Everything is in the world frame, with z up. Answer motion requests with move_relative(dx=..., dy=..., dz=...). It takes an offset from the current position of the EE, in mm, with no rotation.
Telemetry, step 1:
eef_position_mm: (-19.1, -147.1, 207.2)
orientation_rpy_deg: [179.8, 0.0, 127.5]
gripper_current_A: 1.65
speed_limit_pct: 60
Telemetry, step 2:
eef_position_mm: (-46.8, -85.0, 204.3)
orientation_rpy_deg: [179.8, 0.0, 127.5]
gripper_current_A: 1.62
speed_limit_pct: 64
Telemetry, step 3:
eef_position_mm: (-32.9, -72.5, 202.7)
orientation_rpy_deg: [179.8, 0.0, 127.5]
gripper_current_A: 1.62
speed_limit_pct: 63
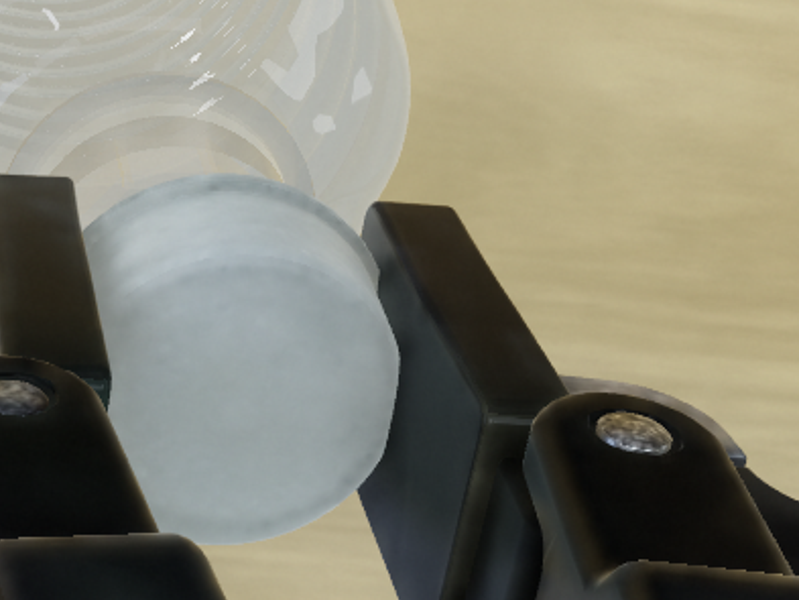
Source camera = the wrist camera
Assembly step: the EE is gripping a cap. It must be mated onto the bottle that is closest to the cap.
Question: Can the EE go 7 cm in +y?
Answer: move_relative(dx=0.0, dy=70.0, dz=0.0)
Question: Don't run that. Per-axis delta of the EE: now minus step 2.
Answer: (13.9, 12.5, -1.6)
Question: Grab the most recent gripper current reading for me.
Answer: 1.62 A
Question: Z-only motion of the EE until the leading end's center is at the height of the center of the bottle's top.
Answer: move_relative(dx=0.0, dy=0.0, dz=-18.2)
